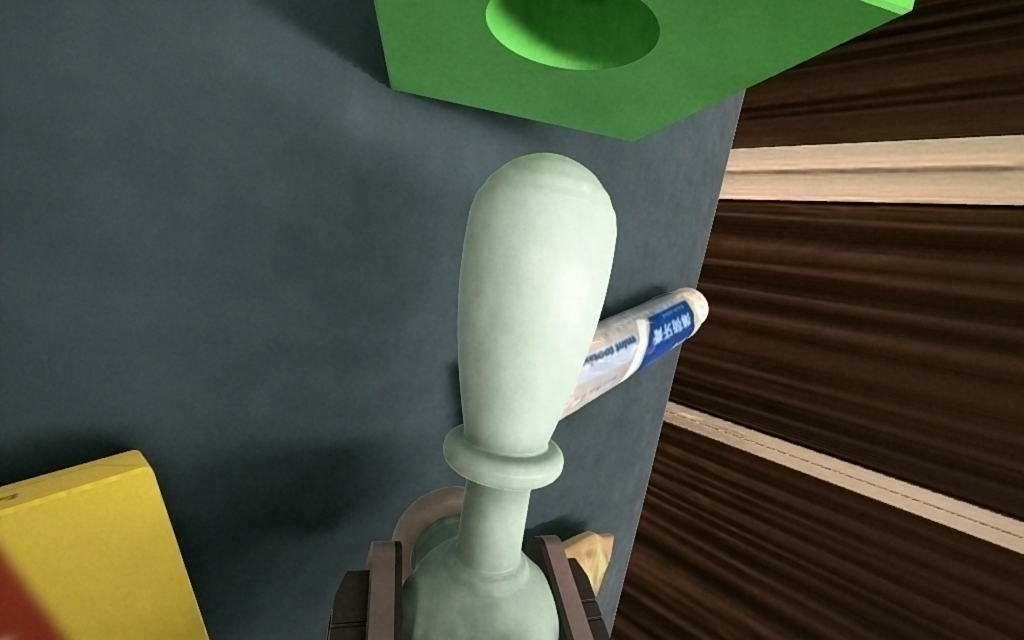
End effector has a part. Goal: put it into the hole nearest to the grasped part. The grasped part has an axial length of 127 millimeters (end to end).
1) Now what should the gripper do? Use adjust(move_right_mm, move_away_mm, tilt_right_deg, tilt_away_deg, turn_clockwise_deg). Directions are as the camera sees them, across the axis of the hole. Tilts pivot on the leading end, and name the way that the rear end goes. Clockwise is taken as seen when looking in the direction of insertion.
adjust(-0.3, -4.8, 1, 3, 0)

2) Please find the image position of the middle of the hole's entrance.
x=571, y=31

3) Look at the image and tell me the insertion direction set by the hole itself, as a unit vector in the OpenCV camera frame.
[0.14, -0.98, -0.15]

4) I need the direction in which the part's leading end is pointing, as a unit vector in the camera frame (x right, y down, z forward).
[0.17, -0.98, -0.10]

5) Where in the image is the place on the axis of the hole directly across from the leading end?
x=554, y=150

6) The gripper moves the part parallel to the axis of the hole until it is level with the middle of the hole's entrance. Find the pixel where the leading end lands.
x=571, y=44
